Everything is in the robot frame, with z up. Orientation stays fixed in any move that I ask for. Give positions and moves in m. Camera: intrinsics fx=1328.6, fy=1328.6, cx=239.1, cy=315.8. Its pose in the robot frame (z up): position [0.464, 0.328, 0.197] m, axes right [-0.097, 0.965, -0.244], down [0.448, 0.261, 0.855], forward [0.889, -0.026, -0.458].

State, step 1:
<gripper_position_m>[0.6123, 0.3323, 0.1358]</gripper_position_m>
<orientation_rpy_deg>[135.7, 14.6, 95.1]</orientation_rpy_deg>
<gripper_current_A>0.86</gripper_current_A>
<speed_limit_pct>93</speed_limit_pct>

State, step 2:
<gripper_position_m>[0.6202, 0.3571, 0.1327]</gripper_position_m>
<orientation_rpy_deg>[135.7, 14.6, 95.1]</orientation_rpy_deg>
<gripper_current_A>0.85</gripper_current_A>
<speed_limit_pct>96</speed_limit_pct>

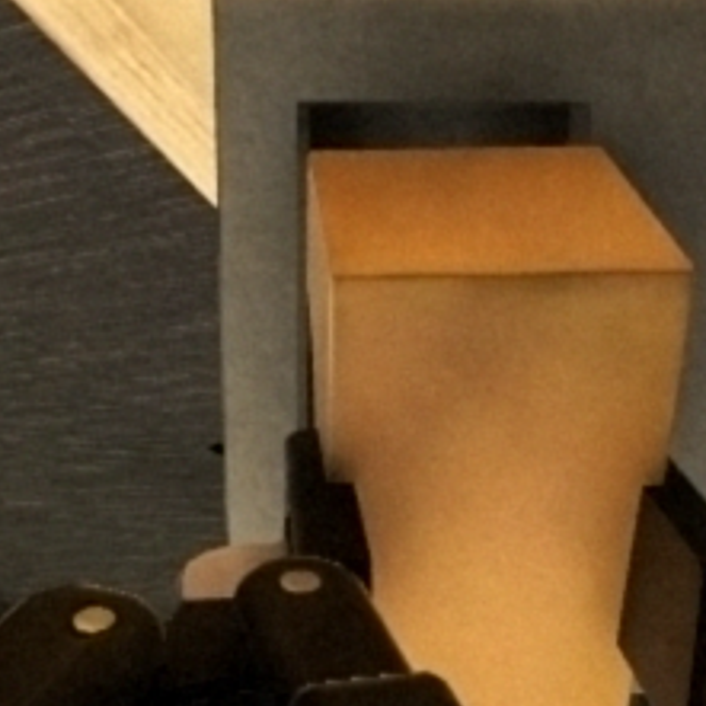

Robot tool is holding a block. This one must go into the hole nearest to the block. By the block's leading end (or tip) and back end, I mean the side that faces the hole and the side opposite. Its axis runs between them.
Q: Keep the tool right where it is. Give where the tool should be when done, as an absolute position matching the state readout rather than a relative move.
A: [0.6202, 0.3571, 0.1327]

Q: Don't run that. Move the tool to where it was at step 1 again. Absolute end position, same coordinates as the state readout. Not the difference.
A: [0.6123, 0.3323, 0.1358]

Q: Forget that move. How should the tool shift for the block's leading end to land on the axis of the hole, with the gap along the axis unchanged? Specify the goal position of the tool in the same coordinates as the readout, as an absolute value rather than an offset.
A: [0.6188, 0.3559, 0.1315]
